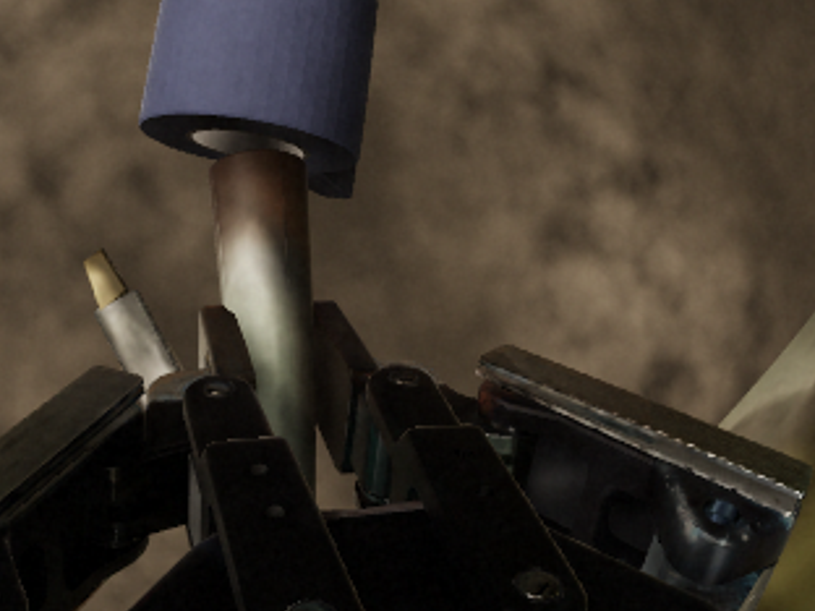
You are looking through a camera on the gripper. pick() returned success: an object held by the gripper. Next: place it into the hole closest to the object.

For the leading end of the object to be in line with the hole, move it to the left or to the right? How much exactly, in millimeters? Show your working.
Leading end at (257, 169), hole at (248, 146)
Gap along the axis ≈ 4.5 mm
Pushed straight in, it lands at (260, 150)
Its miss has a component of 12.9 px to the right
Scale that way ≈ 4.41 px/mm
Offset = 12.9 / 4.41 = 2.9 mm
Answer: 2.9 mm left
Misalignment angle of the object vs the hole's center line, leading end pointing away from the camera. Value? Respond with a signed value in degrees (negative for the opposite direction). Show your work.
If it were straight, the object would be seen about 79° from end-on
It's seen about 66° from end-on
Its rear end leans 79 - 66 = 13° nearer to the camera, so its leading end points further from the camera
Answer: +13
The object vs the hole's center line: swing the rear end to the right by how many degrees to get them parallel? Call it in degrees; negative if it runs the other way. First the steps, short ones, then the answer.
Leading end at (257, 169)
50 mm back along its center line: (272, 390)
If it were straight, that would be at (219, 388)
The difference has a component of 50.6 px to the right
At about 4.6 px/mm, that's 50.6 / 4.6 = 11.0 mm
Its rear end leans asin(11.0 / 50) = 13° that way, so its leading end points to the left
Answer: -13
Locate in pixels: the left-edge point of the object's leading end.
(206, 171)
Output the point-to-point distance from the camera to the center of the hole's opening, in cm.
17.7 cm
